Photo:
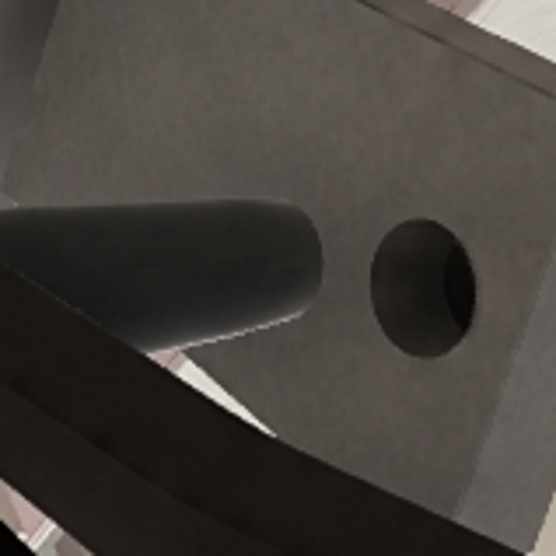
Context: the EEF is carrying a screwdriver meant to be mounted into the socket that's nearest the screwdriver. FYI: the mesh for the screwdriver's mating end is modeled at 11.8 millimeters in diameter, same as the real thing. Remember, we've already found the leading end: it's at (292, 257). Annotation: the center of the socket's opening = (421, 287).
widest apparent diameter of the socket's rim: 142 px
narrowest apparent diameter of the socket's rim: 105 px
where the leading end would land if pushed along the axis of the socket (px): (433, 253)
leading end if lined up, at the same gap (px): (279, 295)

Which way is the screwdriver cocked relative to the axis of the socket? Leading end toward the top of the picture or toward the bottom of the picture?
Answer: up

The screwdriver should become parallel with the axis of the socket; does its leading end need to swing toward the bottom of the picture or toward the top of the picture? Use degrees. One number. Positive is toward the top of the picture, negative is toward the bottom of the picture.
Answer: -3

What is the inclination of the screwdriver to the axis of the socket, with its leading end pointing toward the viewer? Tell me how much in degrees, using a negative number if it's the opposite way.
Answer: -3

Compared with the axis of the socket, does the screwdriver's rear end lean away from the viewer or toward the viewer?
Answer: toward

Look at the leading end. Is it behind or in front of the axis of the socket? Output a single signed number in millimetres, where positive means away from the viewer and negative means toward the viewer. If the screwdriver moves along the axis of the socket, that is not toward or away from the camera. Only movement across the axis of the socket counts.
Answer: -2
